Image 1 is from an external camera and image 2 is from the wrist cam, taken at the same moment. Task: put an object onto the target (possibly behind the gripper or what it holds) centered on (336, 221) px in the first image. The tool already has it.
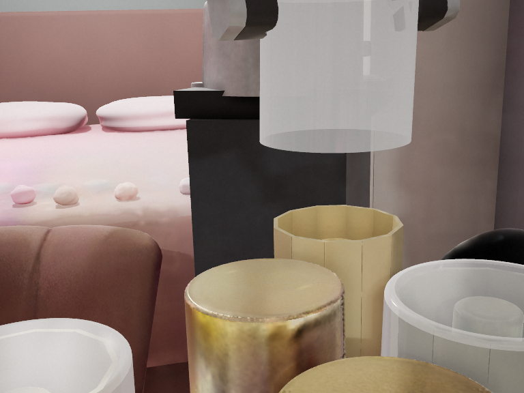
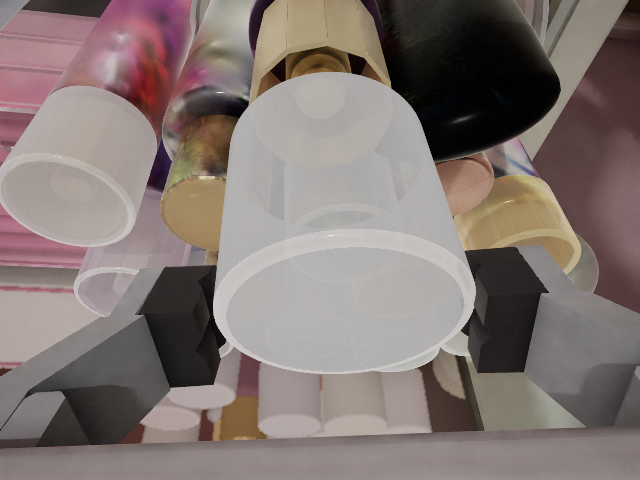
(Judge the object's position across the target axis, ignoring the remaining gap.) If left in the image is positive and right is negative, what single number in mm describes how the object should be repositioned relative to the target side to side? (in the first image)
-0.8 mm
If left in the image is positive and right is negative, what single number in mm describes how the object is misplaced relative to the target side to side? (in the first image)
+0.8 mm
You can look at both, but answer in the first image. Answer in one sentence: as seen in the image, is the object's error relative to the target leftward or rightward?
Its error is leftward.
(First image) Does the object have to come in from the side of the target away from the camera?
Yes
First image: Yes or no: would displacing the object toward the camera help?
Yes
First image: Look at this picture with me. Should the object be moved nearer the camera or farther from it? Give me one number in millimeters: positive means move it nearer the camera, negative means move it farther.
+3.0 mm
